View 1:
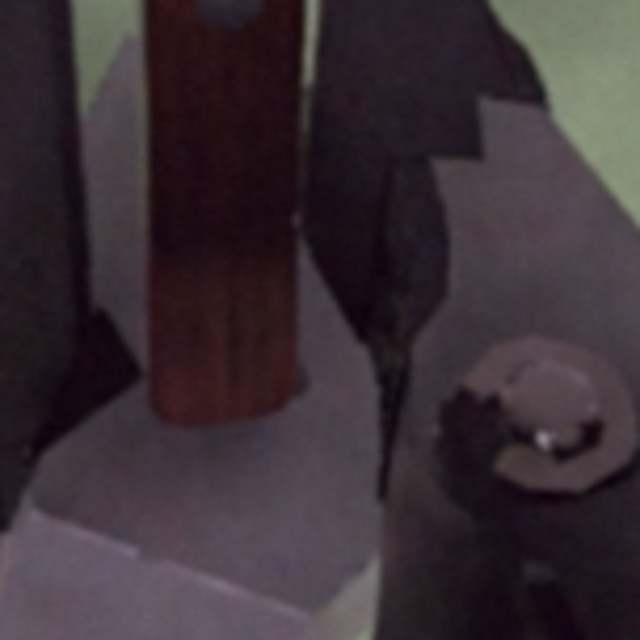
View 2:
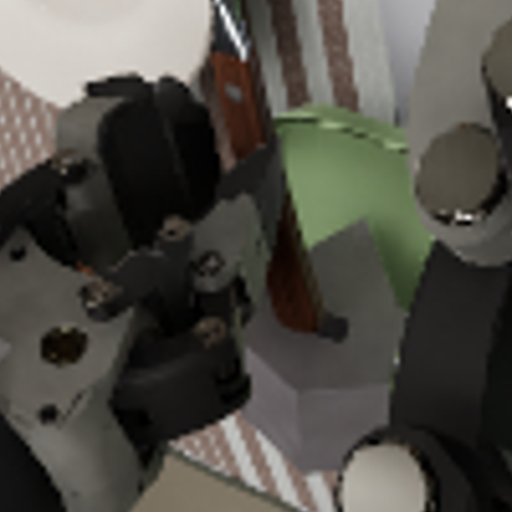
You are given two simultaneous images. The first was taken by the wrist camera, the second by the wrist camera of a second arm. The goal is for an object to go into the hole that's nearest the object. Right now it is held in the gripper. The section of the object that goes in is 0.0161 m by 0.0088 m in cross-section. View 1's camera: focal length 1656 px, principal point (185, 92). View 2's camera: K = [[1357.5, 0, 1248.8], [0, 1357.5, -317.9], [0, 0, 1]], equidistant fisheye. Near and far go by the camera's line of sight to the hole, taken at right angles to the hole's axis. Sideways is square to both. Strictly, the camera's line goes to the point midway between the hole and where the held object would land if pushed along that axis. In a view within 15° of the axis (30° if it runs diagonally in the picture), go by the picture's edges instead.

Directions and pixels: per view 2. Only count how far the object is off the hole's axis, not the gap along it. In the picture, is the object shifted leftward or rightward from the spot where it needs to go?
It's shifted leftward.
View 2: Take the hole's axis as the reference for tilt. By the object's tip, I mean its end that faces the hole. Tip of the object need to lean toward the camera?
No
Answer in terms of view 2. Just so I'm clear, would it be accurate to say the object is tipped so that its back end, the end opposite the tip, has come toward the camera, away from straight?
No
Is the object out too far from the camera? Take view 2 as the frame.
No
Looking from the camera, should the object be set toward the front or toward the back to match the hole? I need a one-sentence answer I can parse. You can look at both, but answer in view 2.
It should be set toward the back.
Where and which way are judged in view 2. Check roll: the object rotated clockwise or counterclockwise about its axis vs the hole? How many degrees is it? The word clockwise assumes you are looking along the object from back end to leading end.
clockwise, 7°
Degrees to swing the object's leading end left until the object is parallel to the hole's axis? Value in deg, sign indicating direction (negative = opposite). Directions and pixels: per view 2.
11
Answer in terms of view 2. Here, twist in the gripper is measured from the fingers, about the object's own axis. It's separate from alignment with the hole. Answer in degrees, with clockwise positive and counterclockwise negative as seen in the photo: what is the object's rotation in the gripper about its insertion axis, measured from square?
-9°
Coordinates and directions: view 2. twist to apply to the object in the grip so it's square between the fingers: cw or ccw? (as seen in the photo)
cw
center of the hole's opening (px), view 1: (231, 364)
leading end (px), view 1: (218, 395)
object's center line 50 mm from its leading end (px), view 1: (219, 72)
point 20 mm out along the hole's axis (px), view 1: (278, 260)
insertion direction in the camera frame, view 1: [-0.23, 0.67, 0.71]
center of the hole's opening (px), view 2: (322, 323)
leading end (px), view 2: (303, 324)
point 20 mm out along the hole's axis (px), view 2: (320, 281)
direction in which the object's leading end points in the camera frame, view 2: [-0.14, 0.96, 0.24]
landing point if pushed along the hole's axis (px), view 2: (303, 333)
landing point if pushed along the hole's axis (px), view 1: (209, 416)
